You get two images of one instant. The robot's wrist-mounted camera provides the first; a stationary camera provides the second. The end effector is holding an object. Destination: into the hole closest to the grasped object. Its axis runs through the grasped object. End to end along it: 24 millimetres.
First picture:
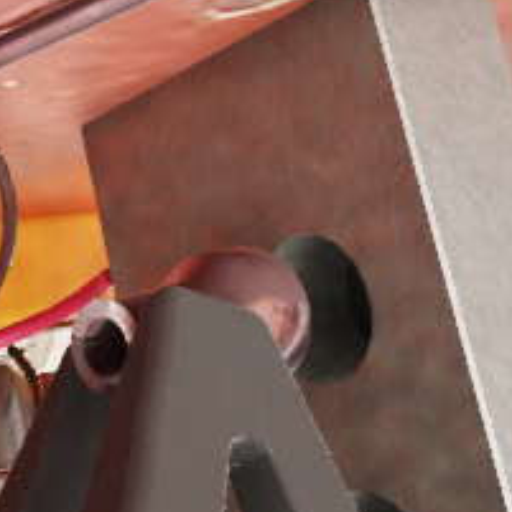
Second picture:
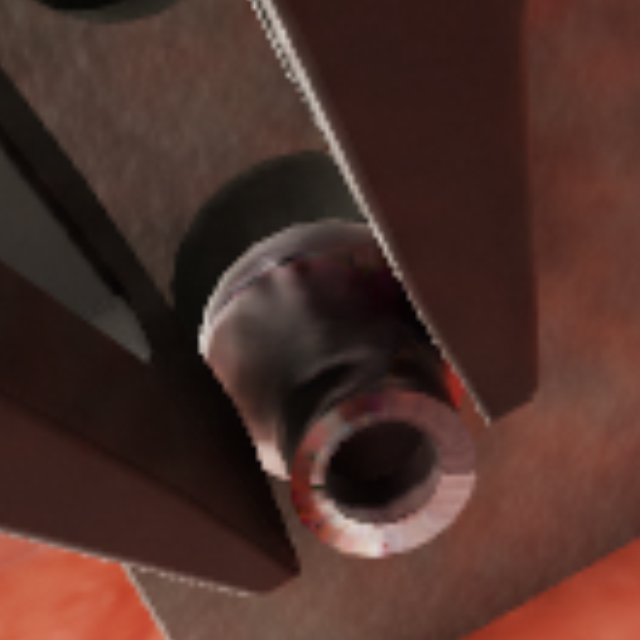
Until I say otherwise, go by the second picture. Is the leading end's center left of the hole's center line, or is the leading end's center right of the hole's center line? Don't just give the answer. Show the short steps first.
Leading end at [318, 329], hole at [297, 277]
Gap along the axis ≈ 9.5 mm
Pushed straight in, it lands at [279, 297]
Its miss has a component of 17.9 px left
Scale that way ≈ 13.11 px/mm
Offset = 17.9 / 13.11 = 1.4 mm
Answer: Left
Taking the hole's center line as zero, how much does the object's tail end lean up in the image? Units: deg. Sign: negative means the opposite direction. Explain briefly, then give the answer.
Leading end at [318, 329]
20 mm back along its center line: [364, 445]
If it were straight, that would be at [427, 417]
The difference has a component of 25.1 px down in the image
At about 17.07 px/mm, that's 25.1 / 17.07 = 1.5 mm
Its tail end leans asin(1.5 / 20) = 4° that way, so its leading end points up in the image
Answer: -4
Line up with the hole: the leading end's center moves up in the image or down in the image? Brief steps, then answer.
Leading end at [318, 329], hole at [297, 277]
Gap along the axis ≈ 9.5 mm
Pushed straight in, it lands at [279, 297]
Its miss has a component of 18.9 px down in the image
Scale that way ≈ 13.48 px/mm
Offset = 18.9 / 13.48 = 1.4 mm
Answer: Up
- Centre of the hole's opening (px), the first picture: [314, 310]
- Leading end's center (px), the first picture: [261, 314]
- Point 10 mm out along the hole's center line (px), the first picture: [249, 323]
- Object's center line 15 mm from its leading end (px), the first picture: [171, 333]
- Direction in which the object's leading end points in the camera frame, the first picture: [0.69, 0.01, 0.72]
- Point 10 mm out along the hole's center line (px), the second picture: [340, 309]
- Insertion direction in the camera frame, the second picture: [-0.24, -0.37, 0.90]
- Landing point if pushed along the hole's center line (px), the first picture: [322, 302]
